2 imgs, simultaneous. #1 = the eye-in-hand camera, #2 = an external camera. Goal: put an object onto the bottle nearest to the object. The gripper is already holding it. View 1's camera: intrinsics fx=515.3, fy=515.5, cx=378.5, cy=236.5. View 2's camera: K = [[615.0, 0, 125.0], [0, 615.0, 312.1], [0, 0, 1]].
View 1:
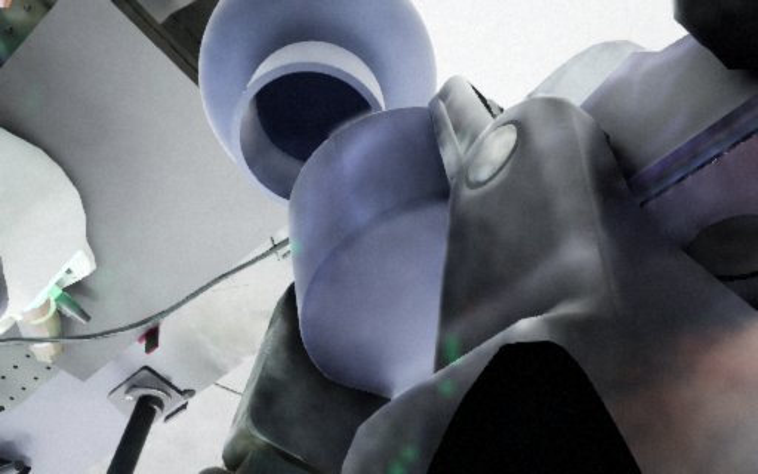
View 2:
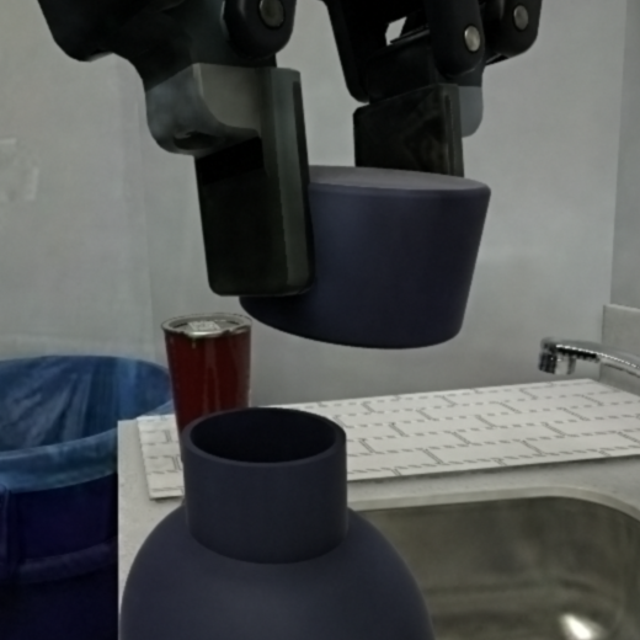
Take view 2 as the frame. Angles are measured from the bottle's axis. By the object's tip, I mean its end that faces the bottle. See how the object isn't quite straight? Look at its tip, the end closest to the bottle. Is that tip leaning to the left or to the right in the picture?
Left

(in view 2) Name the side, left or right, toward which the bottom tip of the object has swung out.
left

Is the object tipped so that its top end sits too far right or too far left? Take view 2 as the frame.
right

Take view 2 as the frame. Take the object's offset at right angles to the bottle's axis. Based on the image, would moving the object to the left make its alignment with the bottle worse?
No

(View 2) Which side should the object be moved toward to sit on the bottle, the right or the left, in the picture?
left

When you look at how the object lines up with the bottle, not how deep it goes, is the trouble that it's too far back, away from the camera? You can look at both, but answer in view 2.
No

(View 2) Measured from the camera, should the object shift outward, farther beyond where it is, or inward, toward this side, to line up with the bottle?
Outward

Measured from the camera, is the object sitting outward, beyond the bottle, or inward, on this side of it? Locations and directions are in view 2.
Inward

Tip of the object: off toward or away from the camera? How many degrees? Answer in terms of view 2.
Away, 7°

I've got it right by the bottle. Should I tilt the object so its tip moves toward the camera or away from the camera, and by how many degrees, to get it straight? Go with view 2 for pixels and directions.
Tip toward the camera, 7°
